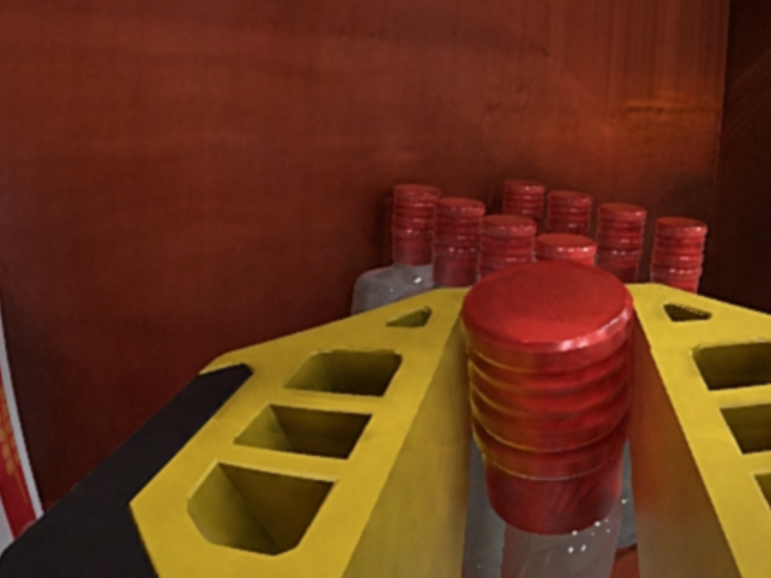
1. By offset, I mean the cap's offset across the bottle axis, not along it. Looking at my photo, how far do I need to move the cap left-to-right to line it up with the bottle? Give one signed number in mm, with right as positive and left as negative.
+2 mm
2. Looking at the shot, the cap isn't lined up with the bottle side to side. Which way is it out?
Left
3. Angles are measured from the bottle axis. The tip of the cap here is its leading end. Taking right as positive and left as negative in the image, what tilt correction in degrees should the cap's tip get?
-6°
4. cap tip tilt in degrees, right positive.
6
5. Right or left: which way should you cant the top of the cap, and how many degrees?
Right, 6 degrees
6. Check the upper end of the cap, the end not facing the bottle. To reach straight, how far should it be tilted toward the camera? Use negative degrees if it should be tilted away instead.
-12°
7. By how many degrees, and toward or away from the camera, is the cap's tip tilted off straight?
12 degrees, away from the camera.
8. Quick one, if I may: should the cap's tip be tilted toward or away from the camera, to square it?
Toward
